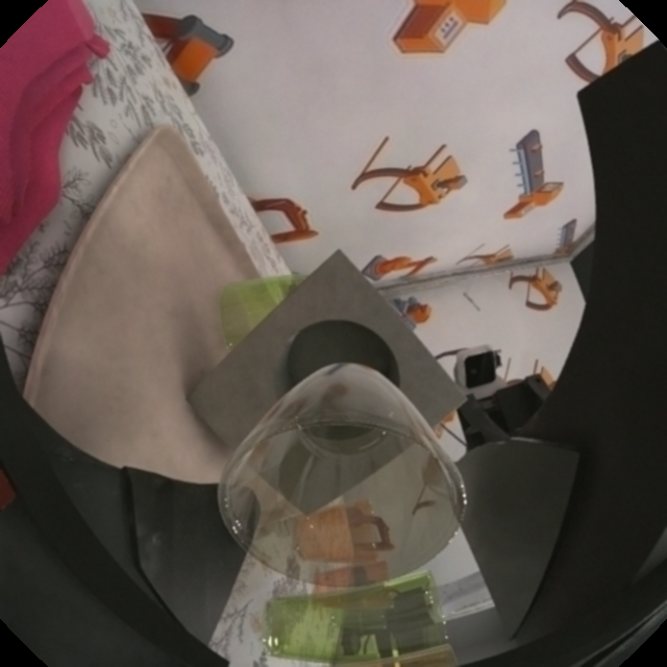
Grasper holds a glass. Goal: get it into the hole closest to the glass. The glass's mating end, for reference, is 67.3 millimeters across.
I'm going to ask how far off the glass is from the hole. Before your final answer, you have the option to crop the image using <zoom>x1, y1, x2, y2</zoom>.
<zoom>260, 230, 630, 600</zoom>
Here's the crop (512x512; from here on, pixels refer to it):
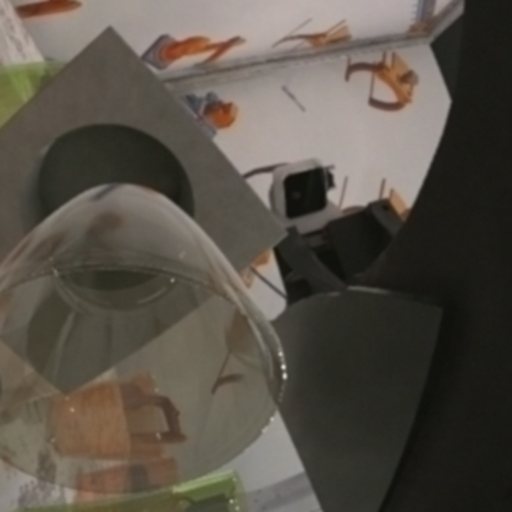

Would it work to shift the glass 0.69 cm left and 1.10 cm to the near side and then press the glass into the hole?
No. Tilt the glass's rear end 3° to the near side, pivoting on its leading end. Then make that move, and push it straight in.
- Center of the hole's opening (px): (106, 212)
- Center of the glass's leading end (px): (120, 251)
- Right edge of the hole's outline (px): (193, 218)
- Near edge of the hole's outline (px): (112, 123)
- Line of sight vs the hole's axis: 18°
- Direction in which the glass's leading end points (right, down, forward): [0.06, -0.20, 0.98]
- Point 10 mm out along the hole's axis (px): (104, 220)
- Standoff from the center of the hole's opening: 1.31 cm
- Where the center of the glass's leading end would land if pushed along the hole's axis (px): (121, 239)
